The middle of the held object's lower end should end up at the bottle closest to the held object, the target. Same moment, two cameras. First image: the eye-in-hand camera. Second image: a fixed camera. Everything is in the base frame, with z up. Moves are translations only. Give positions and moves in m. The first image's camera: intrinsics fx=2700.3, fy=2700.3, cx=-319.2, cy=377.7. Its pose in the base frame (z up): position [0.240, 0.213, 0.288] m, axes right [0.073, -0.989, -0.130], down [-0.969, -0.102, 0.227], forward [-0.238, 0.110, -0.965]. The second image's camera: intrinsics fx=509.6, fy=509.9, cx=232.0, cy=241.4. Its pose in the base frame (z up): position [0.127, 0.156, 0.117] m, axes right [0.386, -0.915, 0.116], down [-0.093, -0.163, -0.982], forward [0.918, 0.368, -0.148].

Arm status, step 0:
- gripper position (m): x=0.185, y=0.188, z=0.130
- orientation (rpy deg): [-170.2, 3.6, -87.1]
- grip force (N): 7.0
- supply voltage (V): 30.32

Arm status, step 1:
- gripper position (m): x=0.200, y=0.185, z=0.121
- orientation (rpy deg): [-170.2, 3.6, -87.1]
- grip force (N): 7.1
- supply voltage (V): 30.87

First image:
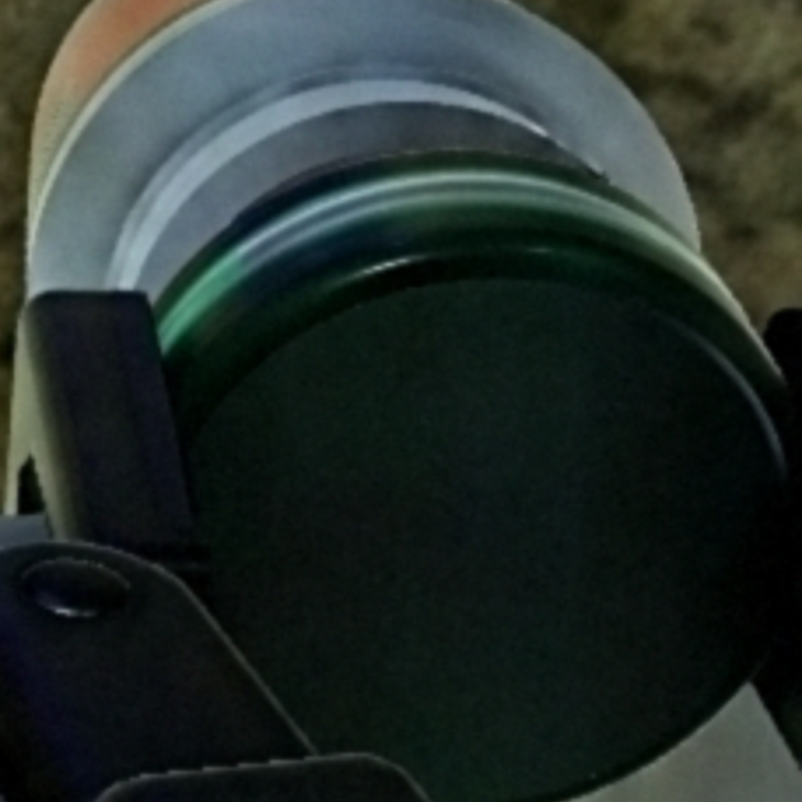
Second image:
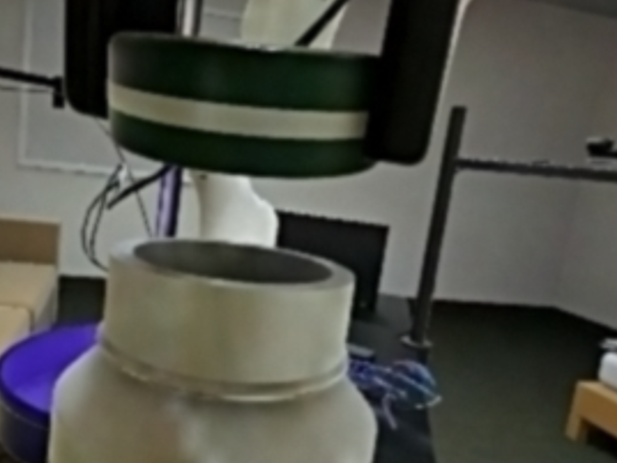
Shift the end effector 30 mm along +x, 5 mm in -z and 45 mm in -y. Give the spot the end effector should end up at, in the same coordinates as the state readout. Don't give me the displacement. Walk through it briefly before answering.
Now at x=0.200, y=0.185, z=0.121
Move by x=0.030, y=-0.045, z=-0.005
x: 0.200 + 0.030 = 0.230
y: 0.185 - 0.045 = 0.140
z: 0.121 - 0.005 = 0.116
Answer: x=0.230, y=0.140, z=0.116

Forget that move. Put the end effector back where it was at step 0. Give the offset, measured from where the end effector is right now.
x=-0.015, y=0.003, z=0.009
